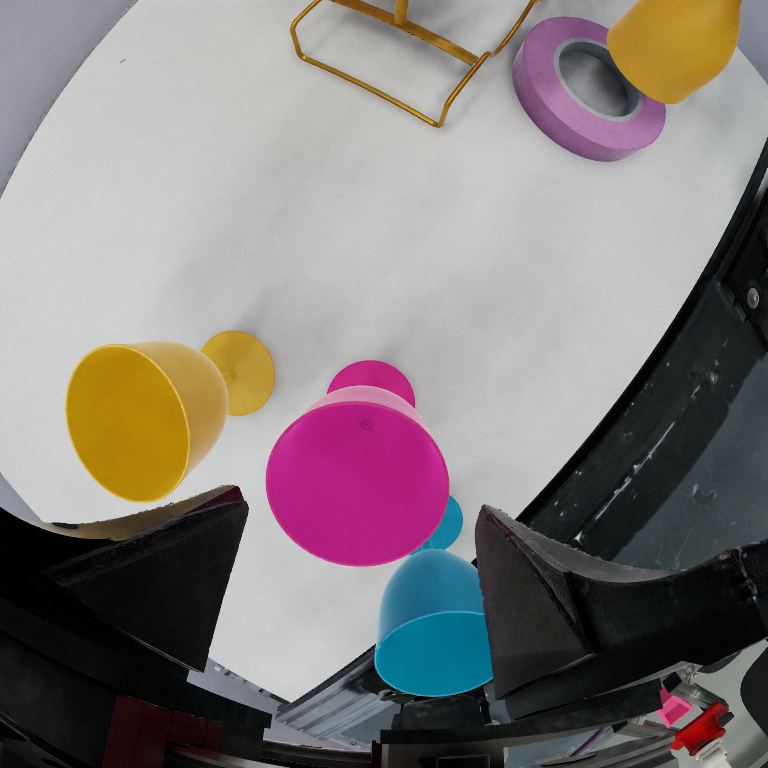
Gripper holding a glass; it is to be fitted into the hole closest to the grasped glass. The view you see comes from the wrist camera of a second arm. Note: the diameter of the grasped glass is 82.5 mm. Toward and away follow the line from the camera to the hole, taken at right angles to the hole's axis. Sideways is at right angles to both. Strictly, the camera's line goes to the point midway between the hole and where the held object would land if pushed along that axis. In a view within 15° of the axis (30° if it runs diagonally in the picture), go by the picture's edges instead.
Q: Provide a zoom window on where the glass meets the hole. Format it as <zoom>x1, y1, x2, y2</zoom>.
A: <zoom>460, 0, 700, 240</zoom>
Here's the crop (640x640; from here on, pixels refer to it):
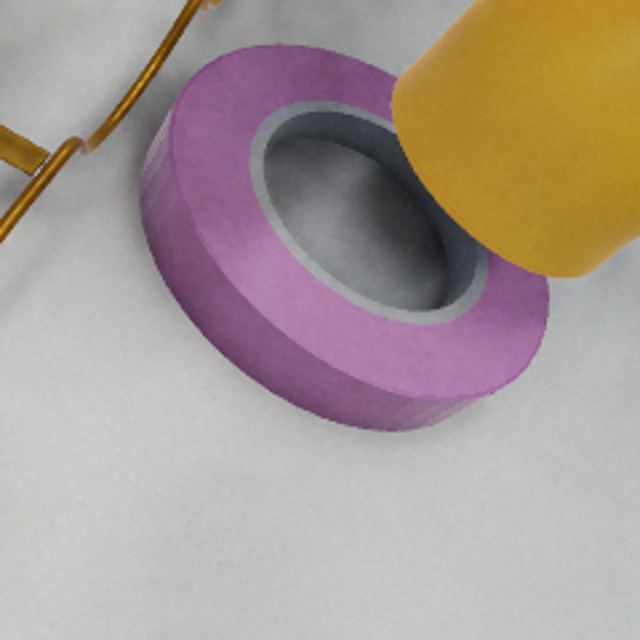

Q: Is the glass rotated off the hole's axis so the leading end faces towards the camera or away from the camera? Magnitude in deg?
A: away, 1°
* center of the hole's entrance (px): (375, 206)
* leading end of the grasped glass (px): (507, 163)
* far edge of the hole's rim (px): (428, 159)
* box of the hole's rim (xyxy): [263, 111, 476, 311]
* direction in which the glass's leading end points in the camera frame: [0.02, -0.19, 0.98]
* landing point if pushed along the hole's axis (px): (425, 234)
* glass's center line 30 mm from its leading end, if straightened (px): (560, 118)
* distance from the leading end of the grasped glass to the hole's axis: 20 mm
